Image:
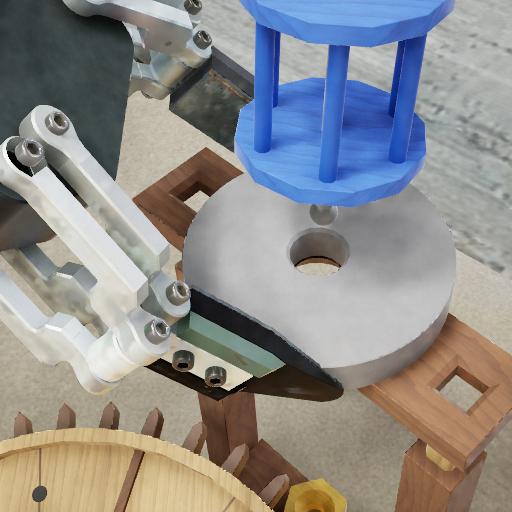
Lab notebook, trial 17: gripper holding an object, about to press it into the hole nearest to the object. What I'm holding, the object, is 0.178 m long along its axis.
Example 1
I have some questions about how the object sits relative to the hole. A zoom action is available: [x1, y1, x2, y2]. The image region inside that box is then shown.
[220, 120, 410, 310]
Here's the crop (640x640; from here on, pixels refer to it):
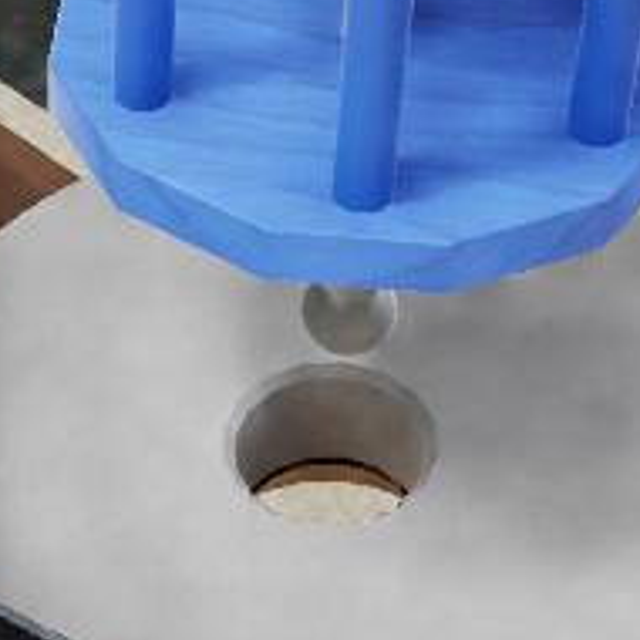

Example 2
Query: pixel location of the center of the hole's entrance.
[330, 443]

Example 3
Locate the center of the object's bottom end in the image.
[345, 344]

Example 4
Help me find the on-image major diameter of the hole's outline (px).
198

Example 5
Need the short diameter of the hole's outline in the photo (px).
150

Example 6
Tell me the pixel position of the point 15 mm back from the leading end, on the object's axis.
[358, 206]

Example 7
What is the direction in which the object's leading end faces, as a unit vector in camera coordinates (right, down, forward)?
[-0.02, 0.72, 0.70]

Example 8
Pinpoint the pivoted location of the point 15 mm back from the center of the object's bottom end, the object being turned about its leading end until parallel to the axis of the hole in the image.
[347, 219]

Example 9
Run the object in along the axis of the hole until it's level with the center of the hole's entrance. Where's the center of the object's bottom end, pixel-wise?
[343, 432]

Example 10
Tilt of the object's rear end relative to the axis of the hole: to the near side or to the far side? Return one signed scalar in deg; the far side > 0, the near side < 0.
6

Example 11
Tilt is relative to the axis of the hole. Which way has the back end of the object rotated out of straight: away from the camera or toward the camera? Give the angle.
Away from the camera, 6°

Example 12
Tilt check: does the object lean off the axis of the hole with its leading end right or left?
Left

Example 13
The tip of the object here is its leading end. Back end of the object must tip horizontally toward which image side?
Left

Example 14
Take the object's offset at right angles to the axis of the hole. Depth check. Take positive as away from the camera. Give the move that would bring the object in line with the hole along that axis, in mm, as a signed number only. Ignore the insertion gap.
-1

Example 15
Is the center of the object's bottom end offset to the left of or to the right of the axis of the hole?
Right

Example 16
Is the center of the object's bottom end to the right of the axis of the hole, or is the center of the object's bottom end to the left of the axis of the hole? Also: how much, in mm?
1 mm right
